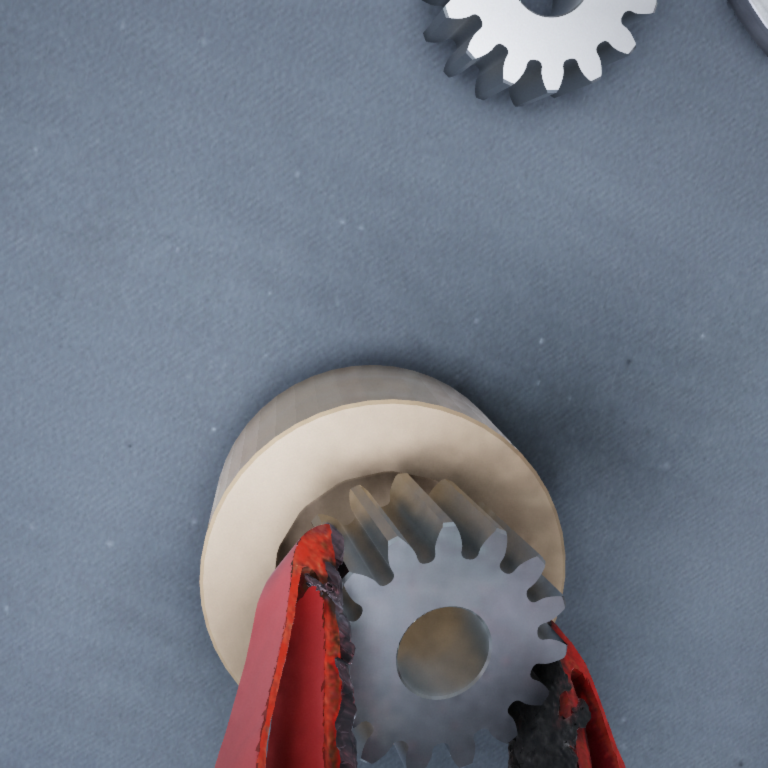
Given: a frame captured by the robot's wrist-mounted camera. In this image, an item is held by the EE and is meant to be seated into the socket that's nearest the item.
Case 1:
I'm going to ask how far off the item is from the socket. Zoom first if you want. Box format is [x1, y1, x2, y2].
[200, 310, 650, 760]
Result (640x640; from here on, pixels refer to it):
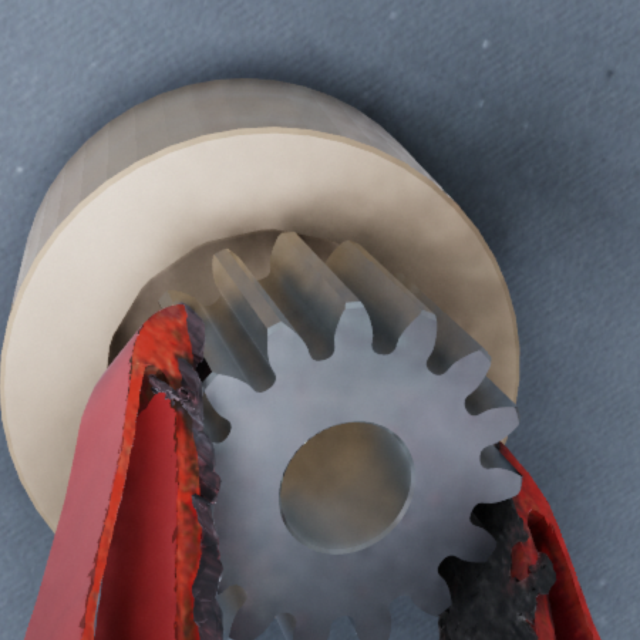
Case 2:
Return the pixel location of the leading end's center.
(283, 390)
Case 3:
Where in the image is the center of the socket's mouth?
(265, 384)
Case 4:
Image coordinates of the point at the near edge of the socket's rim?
(223, 236)
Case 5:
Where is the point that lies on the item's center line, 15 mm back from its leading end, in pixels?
(318, 444)
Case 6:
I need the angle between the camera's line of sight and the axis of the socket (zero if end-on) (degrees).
24
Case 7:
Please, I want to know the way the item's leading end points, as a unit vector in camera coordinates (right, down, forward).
[-0.26, -0.21, 0.94]
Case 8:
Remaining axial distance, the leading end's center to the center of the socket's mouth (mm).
10.0 mm
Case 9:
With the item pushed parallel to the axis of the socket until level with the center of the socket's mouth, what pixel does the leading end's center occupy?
(274, 360)
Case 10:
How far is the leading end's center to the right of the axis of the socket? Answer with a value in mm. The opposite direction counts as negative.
+2.0
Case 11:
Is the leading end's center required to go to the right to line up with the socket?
No
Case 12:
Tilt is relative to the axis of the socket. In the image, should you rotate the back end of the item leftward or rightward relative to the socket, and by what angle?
Leftward, 8°
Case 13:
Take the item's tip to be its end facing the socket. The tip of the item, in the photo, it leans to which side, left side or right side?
left
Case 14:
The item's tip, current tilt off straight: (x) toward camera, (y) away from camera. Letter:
x
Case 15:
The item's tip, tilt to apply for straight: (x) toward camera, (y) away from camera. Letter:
y
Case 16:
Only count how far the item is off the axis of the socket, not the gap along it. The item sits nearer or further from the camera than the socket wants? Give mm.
Nearer, 3.0 mm.
